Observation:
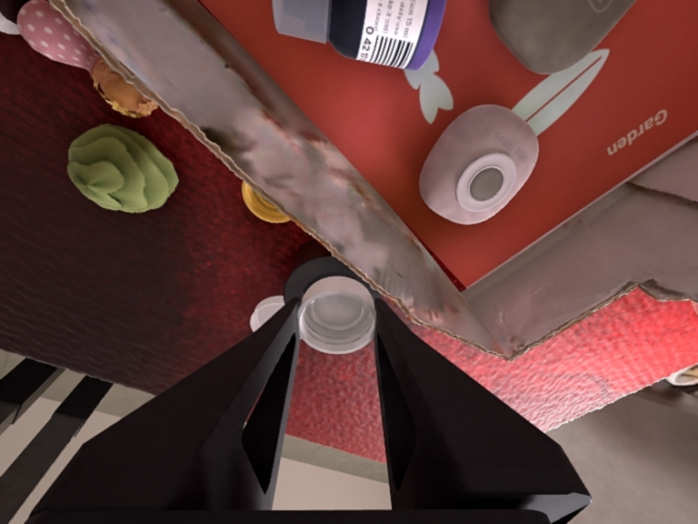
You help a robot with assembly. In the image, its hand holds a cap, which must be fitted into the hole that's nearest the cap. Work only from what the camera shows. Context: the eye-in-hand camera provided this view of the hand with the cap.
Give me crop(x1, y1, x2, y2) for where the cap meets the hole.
crop(210, 170, 450, 410)
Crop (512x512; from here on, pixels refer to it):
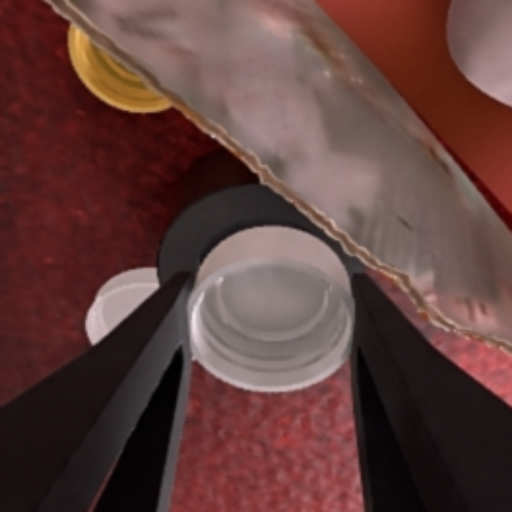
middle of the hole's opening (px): (263, 271)
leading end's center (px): (273, 287)
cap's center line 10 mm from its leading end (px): (271, 317)
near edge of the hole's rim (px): (259, 217)
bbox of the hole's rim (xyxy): [196, 217, 328, 319]
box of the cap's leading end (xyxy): [198, 223, 348, 343]
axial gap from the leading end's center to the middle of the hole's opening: 32 mm
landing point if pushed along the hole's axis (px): (267, 208)

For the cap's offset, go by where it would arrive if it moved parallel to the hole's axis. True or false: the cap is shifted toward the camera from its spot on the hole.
True

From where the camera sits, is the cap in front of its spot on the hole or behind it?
in front

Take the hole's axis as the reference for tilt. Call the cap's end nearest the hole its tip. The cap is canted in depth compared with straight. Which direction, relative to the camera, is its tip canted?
Away from the camera

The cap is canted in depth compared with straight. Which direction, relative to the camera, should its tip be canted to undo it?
Toward the camera

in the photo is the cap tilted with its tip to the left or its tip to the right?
right

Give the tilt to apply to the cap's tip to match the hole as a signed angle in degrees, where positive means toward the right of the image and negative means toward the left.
-4.4°
